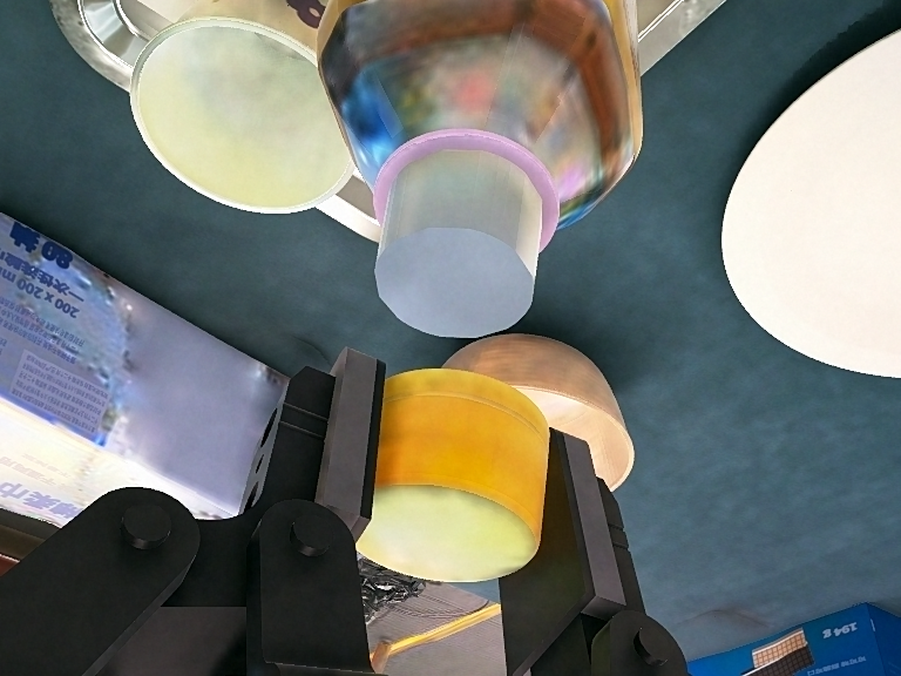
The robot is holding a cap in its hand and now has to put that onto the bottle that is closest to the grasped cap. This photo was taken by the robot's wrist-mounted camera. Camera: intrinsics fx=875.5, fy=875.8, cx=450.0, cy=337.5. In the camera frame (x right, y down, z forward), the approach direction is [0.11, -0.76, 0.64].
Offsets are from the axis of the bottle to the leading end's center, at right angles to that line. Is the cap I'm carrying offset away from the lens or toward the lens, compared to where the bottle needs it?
It's offset away from the lens.

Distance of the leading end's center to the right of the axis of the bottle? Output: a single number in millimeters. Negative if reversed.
3.2
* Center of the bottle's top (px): x=453, y=286
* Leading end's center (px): x=453, y=427
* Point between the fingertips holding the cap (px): x=442, y=455
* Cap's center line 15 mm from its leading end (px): x=441, y=505
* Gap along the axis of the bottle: 18.0 mm
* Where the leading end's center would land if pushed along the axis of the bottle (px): x=464, y=345
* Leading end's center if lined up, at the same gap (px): x=441, y=370
